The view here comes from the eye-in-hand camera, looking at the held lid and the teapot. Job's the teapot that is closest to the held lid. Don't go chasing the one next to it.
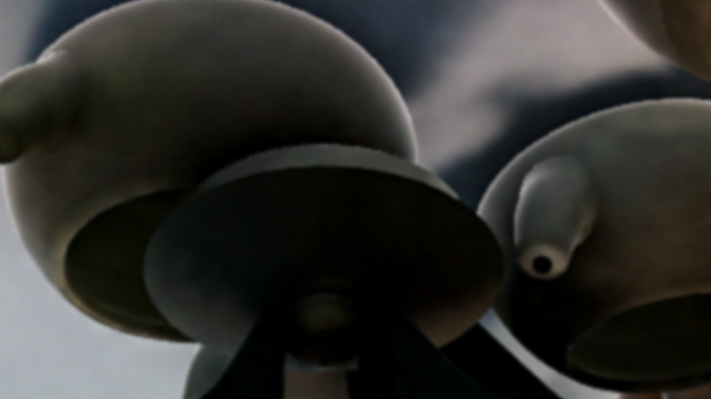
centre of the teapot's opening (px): x=210, y=272
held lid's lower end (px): x=322, y=242
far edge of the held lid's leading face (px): x=317, y=321
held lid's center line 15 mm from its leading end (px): x=323, y=318
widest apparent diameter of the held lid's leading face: 297 px
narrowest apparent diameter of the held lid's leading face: 178 px
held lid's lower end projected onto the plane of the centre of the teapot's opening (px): x=321, y=223
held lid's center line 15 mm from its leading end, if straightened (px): x=327, y=321
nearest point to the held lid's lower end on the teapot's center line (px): x=209, y=289
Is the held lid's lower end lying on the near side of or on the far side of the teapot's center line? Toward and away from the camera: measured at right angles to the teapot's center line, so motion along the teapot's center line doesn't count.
near side
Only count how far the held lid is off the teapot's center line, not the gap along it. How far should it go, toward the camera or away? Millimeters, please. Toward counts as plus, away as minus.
-15.3 mm
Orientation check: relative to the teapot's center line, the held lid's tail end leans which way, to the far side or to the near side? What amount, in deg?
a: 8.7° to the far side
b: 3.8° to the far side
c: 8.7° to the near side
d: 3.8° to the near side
d
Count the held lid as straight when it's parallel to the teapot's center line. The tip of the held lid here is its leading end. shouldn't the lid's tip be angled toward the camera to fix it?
yes
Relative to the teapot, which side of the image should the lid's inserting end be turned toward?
Left
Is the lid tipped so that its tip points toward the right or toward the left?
Its tip points toward the right.
